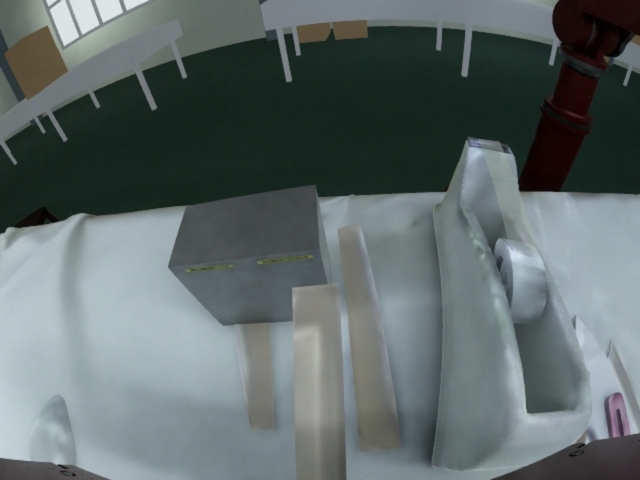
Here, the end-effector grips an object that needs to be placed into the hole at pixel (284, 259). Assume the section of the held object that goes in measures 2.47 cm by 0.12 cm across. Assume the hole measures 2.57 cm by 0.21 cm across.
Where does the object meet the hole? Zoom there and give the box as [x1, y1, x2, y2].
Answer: [170, 210, 420, 460]
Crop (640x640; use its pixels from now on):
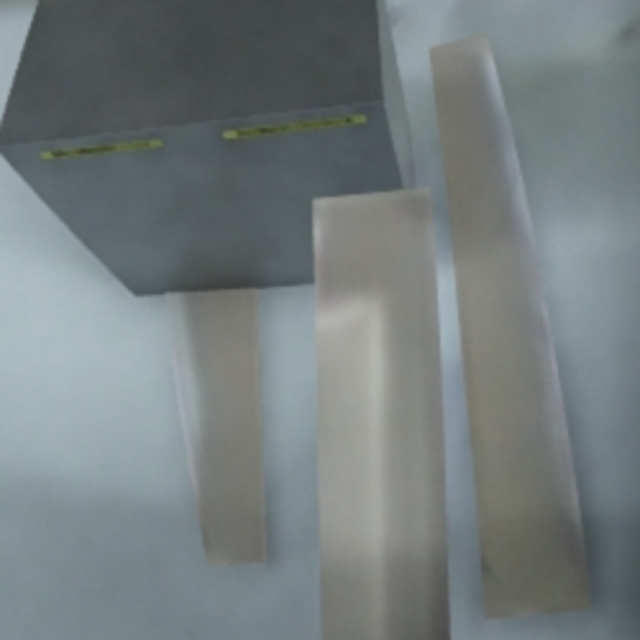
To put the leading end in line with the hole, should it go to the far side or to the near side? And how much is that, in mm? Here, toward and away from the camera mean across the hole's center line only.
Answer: Near side, 4.1 mm
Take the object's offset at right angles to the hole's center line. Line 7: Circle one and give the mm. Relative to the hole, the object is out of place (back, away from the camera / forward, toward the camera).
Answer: Back, away from the camera, 4.1 mm
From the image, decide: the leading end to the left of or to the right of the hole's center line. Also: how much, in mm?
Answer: Right, 16.4 mm
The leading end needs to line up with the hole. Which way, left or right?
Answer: Left
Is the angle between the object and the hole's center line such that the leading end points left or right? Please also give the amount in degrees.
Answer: 0°
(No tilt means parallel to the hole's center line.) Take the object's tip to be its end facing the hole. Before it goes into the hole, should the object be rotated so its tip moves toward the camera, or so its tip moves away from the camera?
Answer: It should be rotated so its tip moves away from the camera.
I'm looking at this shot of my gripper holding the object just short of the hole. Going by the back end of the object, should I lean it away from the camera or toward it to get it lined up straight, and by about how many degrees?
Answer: Toward the camera, 6°
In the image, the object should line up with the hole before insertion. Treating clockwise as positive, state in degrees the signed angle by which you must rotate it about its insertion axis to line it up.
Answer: -5°
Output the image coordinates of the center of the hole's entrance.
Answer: (293,127)
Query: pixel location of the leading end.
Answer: (371,191)
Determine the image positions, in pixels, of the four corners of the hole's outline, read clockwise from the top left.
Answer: (235,131), (351,117), (352,123), (237,136)
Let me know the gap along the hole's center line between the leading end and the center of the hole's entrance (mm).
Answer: 14.0 mm
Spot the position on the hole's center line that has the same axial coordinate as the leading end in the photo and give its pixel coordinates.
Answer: (292,182)
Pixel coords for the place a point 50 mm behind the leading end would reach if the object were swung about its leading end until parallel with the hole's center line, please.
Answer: (384,426)
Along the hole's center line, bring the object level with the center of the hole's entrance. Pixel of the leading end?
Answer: (368,137)
